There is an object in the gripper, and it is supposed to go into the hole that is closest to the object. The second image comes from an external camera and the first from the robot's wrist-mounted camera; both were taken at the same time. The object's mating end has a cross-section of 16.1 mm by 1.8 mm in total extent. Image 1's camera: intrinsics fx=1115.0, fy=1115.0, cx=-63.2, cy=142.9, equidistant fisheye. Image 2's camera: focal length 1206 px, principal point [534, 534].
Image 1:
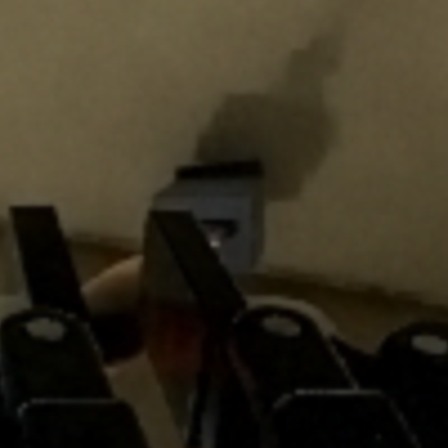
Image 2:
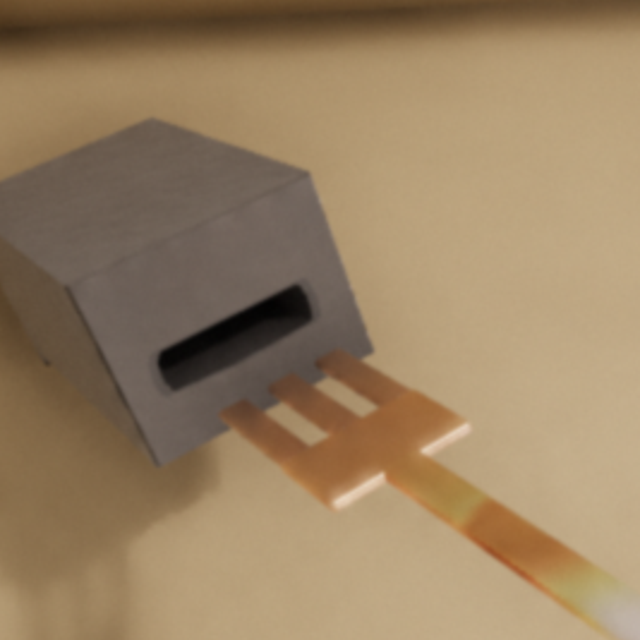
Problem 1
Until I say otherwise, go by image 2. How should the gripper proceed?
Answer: Shift the object 1.5 mm toward the top of the picture. Then guide it straight in.

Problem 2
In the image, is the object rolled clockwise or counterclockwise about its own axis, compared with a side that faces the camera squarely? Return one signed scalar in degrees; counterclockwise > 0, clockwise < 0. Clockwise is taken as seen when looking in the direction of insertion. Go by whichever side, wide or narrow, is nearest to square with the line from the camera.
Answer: -32
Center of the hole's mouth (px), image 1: [203, 229]
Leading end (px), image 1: [201, 231]
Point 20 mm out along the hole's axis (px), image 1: [194, 239]
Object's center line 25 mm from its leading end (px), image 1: [188, 244]
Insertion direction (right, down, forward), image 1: [0.35, -0.06, 0.94]
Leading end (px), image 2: [280, 382]
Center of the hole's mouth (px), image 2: [237, 338]
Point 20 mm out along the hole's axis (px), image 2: [311, 386]
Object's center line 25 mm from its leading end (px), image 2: [394, 455]
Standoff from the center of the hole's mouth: 13.1 mm
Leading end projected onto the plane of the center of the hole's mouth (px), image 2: [234, 351]
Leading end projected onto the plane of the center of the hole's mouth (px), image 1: [206, 225]

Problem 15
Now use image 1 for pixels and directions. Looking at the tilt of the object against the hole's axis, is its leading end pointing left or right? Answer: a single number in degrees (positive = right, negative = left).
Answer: 1

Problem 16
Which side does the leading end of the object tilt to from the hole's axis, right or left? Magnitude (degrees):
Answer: Right, 1°
